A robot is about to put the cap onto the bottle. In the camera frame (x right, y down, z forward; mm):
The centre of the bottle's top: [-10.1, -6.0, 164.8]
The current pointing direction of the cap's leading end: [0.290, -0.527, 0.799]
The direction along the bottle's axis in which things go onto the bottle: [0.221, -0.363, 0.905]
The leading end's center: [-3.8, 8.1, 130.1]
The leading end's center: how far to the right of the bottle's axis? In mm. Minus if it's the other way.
14.4
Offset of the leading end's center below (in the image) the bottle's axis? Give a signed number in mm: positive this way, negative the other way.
0.1
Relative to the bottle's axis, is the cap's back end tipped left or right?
Left
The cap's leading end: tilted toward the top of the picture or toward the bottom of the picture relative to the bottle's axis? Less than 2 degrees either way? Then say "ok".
Up
